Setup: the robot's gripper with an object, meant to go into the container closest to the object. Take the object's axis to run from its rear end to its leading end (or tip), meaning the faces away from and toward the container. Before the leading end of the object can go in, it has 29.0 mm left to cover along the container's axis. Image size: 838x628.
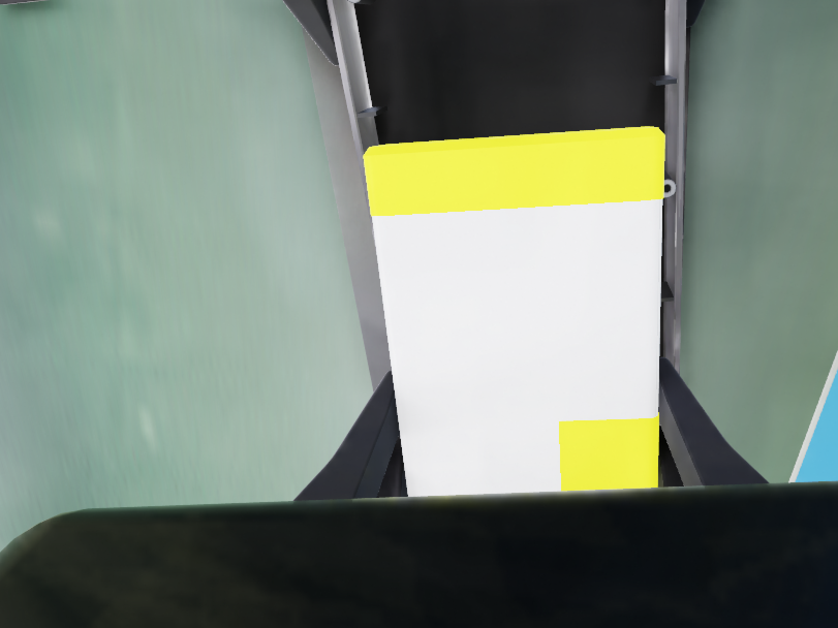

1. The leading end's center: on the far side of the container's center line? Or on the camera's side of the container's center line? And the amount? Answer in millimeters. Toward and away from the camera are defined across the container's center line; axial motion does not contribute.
6 mm to the far side
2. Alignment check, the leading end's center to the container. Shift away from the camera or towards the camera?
Towards
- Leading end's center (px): [527, 374]
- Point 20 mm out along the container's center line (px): [529, 334]
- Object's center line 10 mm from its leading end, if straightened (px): [526, 394]
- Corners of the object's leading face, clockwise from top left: [383, 144], [651, 126], [645, 561], [433, 563]
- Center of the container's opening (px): [531, 305]
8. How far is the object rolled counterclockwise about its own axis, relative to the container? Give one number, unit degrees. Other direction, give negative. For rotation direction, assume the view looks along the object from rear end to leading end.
-2
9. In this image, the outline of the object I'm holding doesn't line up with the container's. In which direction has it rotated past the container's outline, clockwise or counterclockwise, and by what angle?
Clockwise, 2°.
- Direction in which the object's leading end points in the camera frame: [0.07, -0.37, 0.93]
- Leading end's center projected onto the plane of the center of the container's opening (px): [531, 327]
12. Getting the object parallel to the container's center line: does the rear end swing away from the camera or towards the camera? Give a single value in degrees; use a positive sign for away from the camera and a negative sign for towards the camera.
6
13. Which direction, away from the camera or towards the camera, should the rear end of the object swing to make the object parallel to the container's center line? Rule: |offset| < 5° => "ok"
Away
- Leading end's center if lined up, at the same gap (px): [528, 349]
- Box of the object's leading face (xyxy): [383, 126, 651, 563]
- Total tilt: 6°
